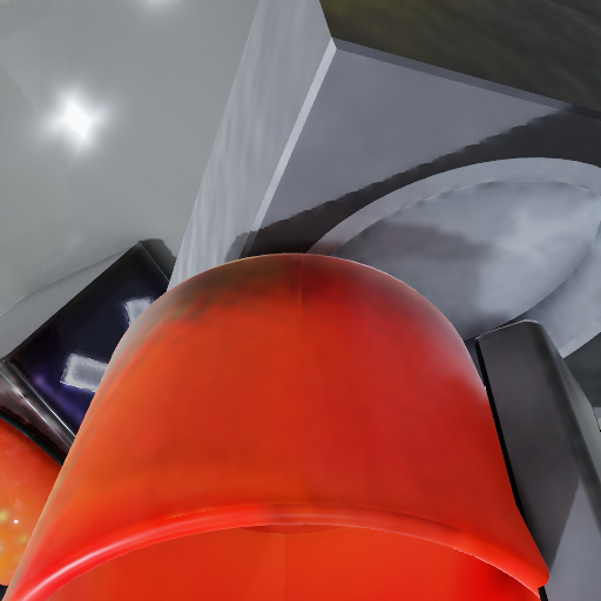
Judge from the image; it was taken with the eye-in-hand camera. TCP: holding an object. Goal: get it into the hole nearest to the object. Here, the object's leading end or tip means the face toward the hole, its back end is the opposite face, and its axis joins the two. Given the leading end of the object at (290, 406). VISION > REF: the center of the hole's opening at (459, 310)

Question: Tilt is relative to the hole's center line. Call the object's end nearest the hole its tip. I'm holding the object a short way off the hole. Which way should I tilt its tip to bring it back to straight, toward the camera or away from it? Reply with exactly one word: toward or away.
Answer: toward
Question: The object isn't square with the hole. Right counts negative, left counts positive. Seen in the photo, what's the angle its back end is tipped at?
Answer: 2°
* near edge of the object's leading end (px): (236, 253)
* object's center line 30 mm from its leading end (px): (292, 587)
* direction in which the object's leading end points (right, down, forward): [-0.02, -0.53, 0.85]
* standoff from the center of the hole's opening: 13.2 mm
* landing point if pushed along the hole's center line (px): (279, 334)
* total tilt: 21°
